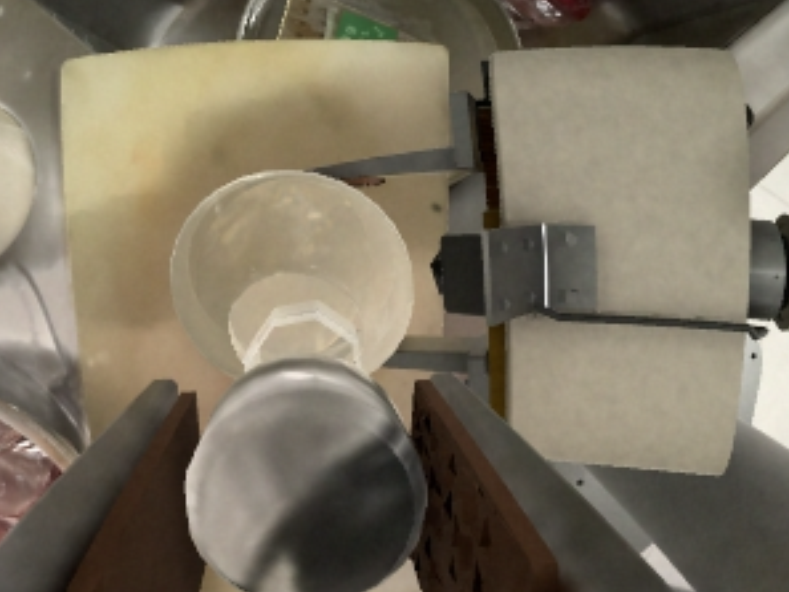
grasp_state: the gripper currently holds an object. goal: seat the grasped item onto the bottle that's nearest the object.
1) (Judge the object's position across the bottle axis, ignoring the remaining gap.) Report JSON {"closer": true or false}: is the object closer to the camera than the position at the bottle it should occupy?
{"closer": false}

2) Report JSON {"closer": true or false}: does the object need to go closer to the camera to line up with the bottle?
{"closer": true}

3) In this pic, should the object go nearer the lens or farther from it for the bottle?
Nearer
